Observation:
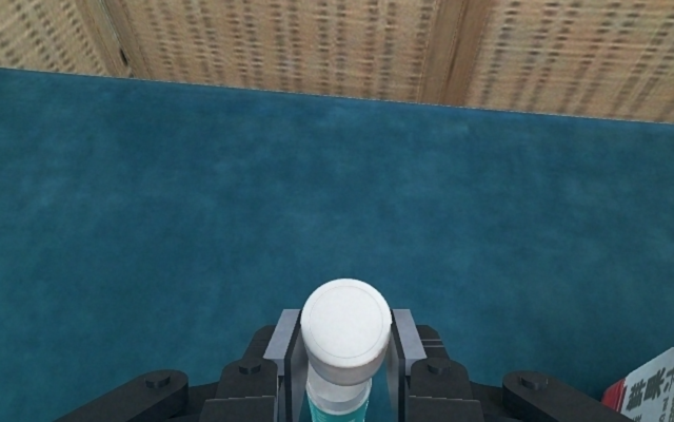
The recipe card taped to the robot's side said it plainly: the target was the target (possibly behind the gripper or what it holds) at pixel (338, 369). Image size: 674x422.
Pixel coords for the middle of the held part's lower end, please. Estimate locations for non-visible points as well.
[346, 345]

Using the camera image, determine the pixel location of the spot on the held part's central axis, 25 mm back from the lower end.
[346, 321]

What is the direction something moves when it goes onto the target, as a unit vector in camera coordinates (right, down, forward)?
[0.01, 0.55, 0.84]

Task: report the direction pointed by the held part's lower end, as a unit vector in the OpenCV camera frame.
[0.02, 0.49, 0.87]

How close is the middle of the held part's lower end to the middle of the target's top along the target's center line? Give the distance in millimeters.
17.9 mm

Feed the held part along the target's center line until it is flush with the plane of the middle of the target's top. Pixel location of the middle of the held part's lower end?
[345, 362]

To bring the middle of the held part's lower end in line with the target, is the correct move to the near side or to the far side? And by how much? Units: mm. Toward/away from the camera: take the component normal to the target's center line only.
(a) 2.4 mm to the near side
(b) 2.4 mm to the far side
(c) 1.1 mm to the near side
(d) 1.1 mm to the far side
a

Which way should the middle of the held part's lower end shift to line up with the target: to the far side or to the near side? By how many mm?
near side, 2.4 mm

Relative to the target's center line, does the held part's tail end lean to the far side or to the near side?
near side

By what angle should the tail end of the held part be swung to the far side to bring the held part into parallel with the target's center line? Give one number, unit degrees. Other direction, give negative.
4
